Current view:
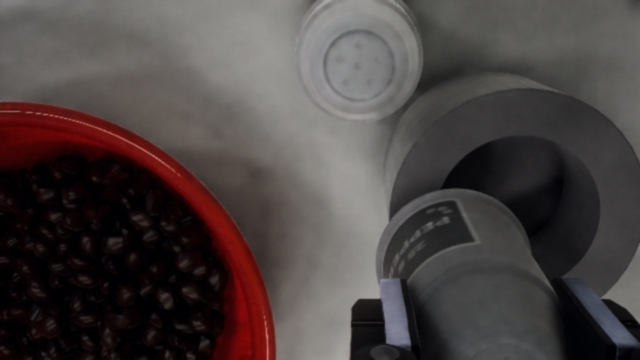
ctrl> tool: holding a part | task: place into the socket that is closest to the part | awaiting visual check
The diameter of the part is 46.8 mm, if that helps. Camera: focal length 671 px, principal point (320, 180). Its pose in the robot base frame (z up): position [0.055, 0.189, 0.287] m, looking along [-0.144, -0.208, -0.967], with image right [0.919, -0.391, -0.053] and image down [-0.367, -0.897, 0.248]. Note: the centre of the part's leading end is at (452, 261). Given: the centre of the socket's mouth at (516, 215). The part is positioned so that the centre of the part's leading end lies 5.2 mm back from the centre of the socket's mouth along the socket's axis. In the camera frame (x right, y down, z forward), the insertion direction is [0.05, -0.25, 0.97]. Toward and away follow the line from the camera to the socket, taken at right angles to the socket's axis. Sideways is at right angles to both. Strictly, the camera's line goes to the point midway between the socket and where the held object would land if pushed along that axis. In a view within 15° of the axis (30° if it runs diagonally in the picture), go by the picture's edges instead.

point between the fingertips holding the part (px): (476, 317)
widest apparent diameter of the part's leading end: 155 px
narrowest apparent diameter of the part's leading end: 143 px
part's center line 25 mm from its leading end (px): (466, 294)
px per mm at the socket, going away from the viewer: 3.1
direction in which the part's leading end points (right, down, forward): [0.04, -0.23, 0.97]
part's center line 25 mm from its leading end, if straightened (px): (464, 295)
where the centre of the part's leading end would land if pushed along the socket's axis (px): (449, 255)
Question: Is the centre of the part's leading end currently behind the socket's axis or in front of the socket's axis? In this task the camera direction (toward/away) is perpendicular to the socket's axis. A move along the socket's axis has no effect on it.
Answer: behind
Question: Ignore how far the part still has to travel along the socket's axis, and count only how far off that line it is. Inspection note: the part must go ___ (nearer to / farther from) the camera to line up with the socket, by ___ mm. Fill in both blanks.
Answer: Nearer to, 1.7 mm
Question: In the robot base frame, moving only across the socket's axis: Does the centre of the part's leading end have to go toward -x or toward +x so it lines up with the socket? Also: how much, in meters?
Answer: 0.0234 m +x
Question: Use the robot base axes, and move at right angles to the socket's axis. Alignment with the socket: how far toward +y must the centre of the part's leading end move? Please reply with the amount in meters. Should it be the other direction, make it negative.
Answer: 0.0047
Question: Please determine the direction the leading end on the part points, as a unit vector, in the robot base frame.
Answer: [-0.02, -0.01, -1.00]
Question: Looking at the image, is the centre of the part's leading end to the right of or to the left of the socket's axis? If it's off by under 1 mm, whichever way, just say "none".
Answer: left
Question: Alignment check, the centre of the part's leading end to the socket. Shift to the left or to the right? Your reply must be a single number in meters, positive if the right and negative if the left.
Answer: 0.0238
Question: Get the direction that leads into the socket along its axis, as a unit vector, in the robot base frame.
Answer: [0.00, 0.00, -1.00]
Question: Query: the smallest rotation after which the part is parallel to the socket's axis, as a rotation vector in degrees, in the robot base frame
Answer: [1, -1, 0]
